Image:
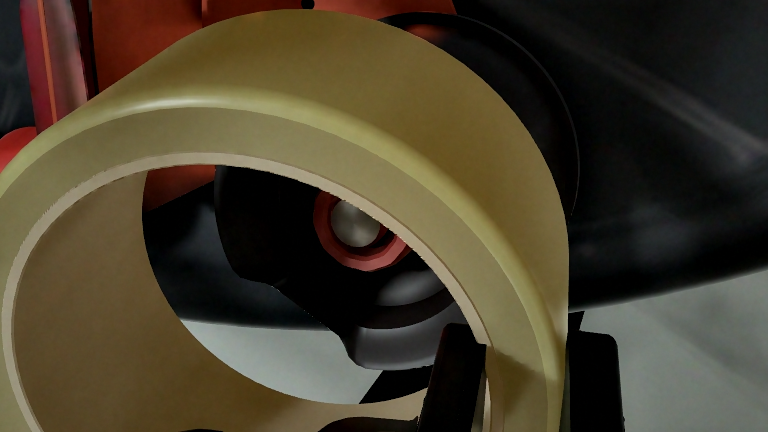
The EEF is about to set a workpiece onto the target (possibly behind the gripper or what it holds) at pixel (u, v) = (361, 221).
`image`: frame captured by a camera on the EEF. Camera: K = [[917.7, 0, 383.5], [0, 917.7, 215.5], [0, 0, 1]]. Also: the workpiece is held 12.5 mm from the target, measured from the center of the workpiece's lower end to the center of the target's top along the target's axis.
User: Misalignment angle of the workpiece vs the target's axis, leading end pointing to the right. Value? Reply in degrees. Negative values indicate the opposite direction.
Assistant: -7

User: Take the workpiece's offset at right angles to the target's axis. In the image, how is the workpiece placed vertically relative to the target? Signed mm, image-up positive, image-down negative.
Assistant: -2.6 mm

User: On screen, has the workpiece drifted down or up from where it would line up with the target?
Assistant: Down

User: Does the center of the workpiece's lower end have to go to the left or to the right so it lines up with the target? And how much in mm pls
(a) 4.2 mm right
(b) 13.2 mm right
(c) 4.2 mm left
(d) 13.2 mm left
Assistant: a

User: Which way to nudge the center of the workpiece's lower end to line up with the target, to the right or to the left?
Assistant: Right

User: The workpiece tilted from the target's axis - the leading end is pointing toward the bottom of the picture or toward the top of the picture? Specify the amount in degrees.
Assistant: Up, 10°

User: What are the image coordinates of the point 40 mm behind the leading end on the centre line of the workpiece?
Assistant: (260, 361)

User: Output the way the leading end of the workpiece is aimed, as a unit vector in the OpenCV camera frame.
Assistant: [0.19, -0.43, 0.88]

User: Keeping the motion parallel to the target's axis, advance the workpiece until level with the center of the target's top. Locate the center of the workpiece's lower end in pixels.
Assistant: (342, 231)
